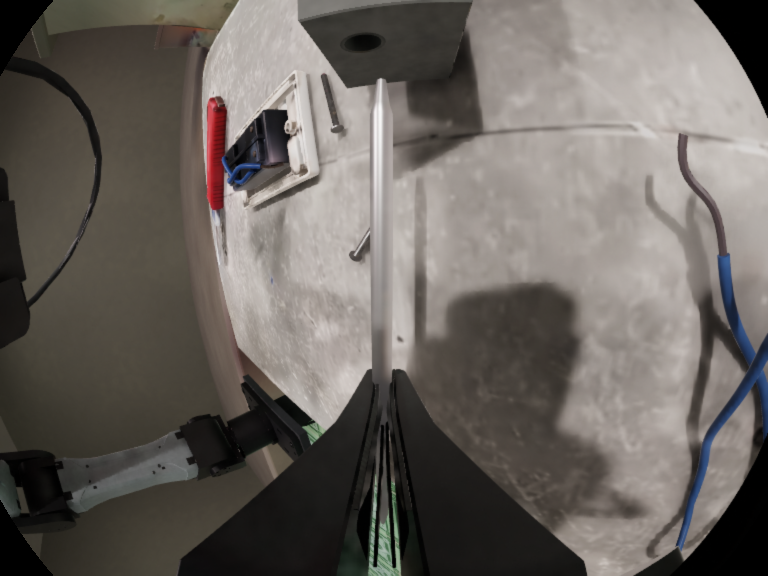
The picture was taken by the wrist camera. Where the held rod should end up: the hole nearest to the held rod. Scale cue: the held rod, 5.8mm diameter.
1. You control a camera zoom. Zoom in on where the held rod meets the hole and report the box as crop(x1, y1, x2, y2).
crop(280, 10, 450, 180)
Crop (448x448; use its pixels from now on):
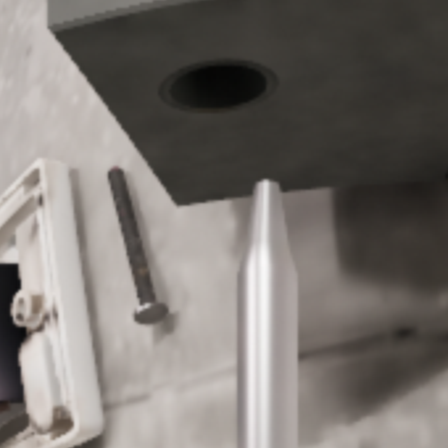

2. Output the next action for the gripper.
Swing the held rod's rear end 5.4° right and 2.2° away from the camera, pivoting on its leading end. Move the held rod 3.7 mm left. Then slide it straight in.
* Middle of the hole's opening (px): (218, 87)
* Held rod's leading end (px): (267, 185)
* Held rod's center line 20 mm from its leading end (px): (267, 372)
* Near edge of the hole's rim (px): (215, 65)
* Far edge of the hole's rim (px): (221, 108)

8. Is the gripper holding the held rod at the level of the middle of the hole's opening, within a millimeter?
No
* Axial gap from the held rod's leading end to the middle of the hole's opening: 12.2 mm
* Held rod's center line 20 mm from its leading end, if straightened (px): (287, 373)
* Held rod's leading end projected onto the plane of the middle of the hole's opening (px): (255, 84)
